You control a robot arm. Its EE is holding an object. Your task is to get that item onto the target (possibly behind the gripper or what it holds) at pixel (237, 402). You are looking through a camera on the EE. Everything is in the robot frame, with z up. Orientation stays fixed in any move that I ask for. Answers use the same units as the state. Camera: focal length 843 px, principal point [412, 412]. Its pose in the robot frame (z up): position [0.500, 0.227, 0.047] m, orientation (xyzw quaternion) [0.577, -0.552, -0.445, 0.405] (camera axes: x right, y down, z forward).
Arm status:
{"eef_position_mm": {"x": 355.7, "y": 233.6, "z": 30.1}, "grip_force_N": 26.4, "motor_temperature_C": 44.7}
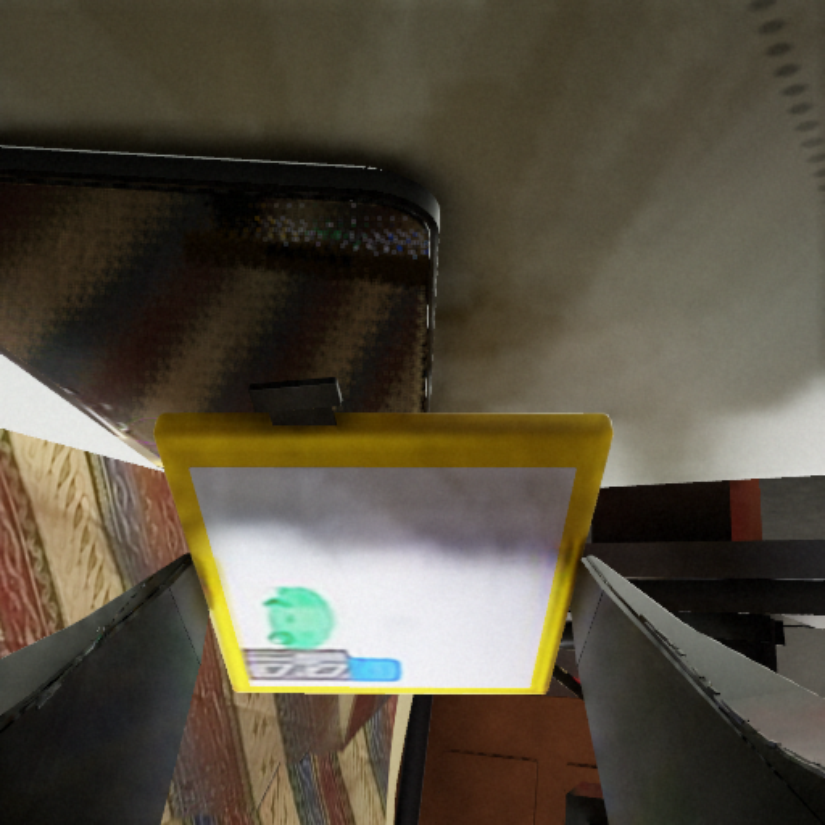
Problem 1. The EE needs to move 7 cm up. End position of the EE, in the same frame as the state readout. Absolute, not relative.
{"x": 355.7, "y": 233.6, "z": 100.1}

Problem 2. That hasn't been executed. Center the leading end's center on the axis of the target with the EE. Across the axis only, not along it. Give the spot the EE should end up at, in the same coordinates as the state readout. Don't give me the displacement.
{"x": 355.6, "y": 263.6, "z": 30.1}
